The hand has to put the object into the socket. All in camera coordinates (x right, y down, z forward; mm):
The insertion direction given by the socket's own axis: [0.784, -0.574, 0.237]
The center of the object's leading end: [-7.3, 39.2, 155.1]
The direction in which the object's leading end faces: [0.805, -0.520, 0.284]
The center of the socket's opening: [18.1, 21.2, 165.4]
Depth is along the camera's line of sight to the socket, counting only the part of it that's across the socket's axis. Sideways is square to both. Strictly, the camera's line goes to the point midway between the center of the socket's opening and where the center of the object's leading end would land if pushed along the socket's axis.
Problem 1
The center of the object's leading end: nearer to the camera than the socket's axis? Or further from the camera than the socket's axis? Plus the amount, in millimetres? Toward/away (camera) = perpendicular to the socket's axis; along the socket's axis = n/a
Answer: 2.7 mm nearer
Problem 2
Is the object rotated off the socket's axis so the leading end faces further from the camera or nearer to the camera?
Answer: Further
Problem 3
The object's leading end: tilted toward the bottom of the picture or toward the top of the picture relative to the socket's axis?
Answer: Down
